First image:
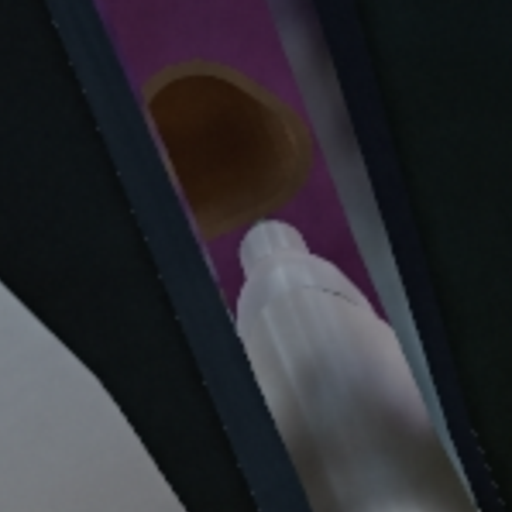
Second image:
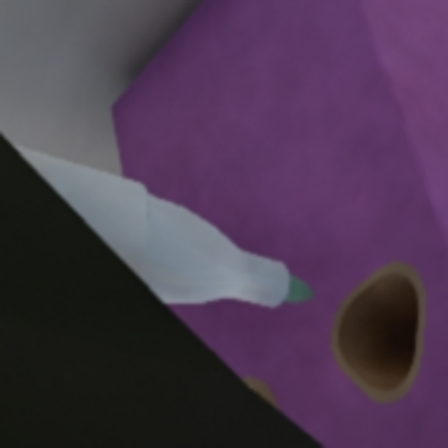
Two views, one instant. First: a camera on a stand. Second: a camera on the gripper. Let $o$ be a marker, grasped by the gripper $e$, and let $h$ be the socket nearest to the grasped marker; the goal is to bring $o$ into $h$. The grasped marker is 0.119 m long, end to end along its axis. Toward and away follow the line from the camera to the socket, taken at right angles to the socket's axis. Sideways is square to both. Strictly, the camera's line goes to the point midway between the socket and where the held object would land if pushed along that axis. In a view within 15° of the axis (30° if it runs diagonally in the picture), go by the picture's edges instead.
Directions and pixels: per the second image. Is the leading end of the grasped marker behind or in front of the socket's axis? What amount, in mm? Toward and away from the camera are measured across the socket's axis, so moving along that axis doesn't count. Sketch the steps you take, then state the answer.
The second image: leading end at (311, 294), socket at (380, 331)
The first image: leading end at (261, 225), socket at (209, 154)
Let g be the gap along the axis, d the offset away from the second image's camera, and s the offset downward in the second image
s ≈ -1.9 mm
In the second image it looks 8.0 mm out along the axis: 0.76 g + 0.65 d = 8.0
In the first image it looks 1.7 mm across the axis (right is positive): 0.78 d + 0.63 s = 1.7
Solving: g = 7.3 mm, d = 3.7 mm
Answer: behind, 3.7 mm

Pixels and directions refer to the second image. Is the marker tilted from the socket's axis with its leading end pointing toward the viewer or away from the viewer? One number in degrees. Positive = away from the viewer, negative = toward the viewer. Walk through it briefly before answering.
If it were straight, the marker would be seen about 52° from end-on
It's seen about 52° from end-on
Its back end leans 52 - 52 = 0°
Answer: 0

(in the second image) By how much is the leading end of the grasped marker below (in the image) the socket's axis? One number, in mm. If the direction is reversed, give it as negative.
-1.9
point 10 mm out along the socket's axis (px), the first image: (229, 205)
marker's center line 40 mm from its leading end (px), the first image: (355, 453)
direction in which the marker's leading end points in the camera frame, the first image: [-0.09, -0.35, 0.93]
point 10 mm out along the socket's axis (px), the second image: (308, 311)
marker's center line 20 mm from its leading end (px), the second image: (162, 253)
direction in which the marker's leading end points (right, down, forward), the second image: [0.89, 0.30, 0.35]
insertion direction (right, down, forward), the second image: [0.89, 0.30, 0.35]
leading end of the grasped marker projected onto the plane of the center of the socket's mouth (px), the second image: (362, 309)
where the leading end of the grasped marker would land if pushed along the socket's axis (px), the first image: (245, 186)
